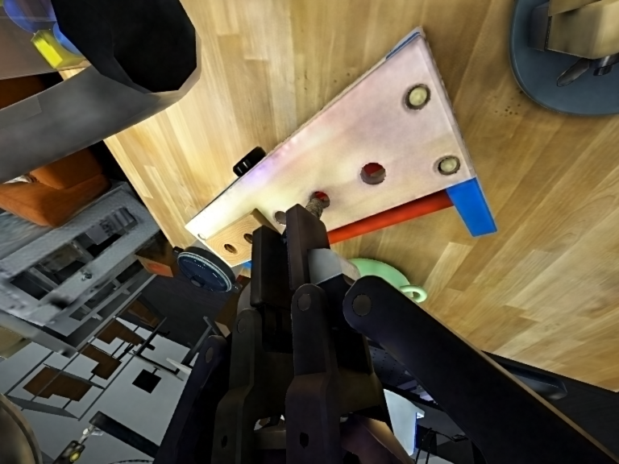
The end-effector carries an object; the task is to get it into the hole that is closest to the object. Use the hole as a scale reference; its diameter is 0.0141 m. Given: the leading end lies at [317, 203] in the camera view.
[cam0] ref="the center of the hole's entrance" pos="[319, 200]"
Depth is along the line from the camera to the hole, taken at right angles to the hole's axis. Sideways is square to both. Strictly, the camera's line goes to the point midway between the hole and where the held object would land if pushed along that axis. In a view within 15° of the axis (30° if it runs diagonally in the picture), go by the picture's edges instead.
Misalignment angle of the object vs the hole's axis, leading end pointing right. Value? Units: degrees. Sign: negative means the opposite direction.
-2

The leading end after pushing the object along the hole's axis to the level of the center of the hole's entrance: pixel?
[319, 199]

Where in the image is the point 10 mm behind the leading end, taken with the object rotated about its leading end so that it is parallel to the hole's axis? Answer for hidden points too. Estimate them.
[312, 211]

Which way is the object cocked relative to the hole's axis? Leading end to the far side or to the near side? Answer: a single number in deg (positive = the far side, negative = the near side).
15

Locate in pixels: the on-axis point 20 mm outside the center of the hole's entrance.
[310, 217]

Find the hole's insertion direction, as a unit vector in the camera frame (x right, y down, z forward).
[0.33, -0.65, 0.68]

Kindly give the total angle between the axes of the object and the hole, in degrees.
15
